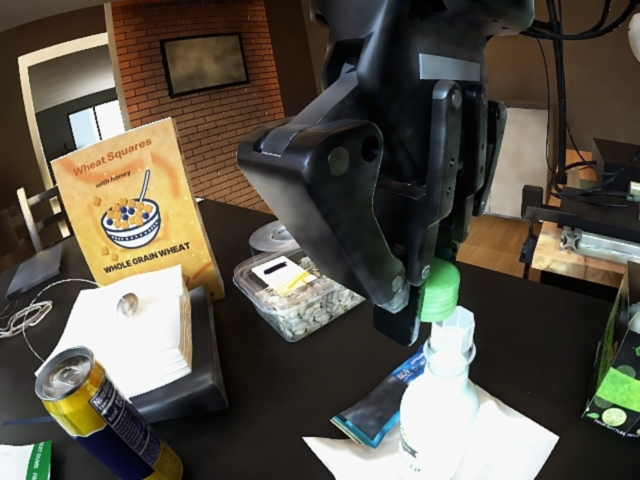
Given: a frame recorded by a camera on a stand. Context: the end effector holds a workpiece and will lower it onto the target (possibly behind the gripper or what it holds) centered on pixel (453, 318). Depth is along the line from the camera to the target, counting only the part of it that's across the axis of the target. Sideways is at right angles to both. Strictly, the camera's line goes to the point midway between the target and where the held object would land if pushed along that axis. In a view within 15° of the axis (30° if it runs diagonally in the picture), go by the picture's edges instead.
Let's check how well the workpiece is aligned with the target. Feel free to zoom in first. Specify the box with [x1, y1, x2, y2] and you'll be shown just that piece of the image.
[370, 240, 520, 390]
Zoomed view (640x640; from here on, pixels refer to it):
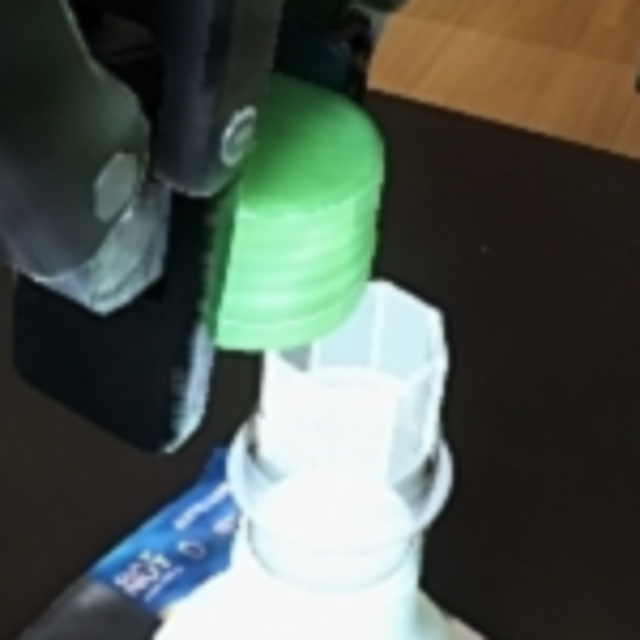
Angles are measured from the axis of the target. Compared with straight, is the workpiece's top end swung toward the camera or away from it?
The top end is swung toward the camera.
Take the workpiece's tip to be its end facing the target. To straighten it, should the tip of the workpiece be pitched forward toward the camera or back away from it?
The tip should be pitched forward toward the camera.
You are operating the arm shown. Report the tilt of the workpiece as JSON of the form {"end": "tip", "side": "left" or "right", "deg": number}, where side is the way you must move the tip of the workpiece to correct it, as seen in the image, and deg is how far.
{"end": "tip", "side": "right", "deg": 3}
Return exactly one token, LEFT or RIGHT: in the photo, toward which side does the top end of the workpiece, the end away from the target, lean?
RIGHT
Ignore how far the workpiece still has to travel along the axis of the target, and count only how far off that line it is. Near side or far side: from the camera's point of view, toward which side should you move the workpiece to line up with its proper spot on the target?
Near side
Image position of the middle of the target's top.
[355, 337]
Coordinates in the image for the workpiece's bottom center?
[248, 268]
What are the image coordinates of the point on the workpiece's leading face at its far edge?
[257, 196]
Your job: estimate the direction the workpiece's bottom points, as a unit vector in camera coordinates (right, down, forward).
[0.11, 0.88, 0.47]
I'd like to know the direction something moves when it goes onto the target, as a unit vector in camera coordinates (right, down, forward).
[0.16, 0.90, 0.41]
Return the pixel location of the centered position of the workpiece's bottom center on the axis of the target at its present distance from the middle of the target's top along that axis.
[360, 290]
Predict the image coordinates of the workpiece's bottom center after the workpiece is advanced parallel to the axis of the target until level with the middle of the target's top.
[247, 314]
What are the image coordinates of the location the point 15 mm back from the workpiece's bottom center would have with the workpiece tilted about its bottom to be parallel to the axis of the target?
[251, 149]
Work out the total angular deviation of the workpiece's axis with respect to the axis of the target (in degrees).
4°
